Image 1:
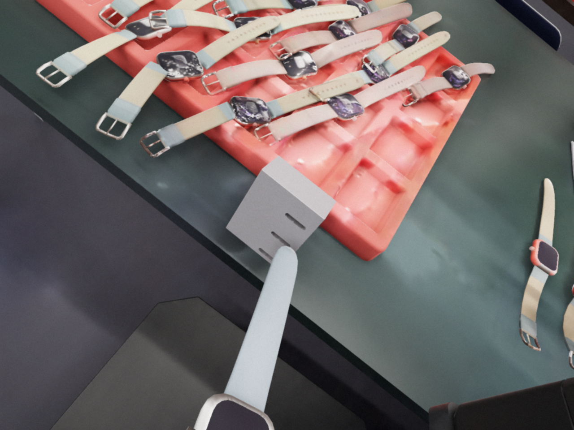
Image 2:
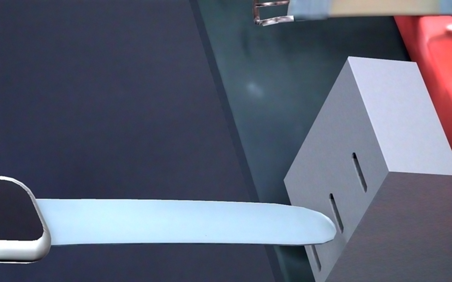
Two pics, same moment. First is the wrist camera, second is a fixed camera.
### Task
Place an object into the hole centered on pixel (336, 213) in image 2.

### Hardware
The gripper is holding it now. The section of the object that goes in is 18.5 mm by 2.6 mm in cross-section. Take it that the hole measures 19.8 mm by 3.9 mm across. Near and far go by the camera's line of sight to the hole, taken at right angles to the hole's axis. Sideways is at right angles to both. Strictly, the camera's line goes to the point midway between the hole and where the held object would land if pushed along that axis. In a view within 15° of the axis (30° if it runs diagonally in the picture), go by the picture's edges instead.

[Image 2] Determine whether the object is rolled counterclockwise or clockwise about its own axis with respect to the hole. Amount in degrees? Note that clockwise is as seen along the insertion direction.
2.3° counterclockwise
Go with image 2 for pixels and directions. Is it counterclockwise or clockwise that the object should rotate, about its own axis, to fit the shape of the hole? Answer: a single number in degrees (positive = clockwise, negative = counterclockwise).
2.3
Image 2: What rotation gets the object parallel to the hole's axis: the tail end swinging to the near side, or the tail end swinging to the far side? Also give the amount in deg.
14.8° to the far side
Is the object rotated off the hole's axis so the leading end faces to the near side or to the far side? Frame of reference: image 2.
far side
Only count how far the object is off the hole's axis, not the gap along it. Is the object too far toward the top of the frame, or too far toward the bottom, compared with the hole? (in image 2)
Too far toward the bottom
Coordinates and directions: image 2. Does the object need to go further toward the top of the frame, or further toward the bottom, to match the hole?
Further toward the top
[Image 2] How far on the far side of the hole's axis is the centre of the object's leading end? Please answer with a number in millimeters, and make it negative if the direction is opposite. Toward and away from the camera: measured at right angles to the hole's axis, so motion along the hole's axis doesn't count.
-9.2
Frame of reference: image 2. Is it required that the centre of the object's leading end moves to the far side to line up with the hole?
yes
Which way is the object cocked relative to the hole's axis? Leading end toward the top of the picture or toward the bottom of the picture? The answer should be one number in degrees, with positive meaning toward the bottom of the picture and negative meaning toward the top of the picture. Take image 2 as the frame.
-0.6
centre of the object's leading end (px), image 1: (289, 248)
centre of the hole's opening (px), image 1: (280, 239)
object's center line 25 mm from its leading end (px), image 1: (284, 266)
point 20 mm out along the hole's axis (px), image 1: (270, 253)
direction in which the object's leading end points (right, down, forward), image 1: [0.16, -0.46, 0.88]
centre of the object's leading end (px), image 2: (333, 226)
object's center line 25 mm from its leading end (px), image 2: (283, 225)
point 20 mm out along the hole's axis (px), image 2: (289, 211)
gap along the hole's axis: 5.5 mm
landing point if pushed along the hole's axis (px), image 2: (346, 227)
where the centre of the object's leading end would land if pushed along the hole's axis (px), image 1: (292, 244)
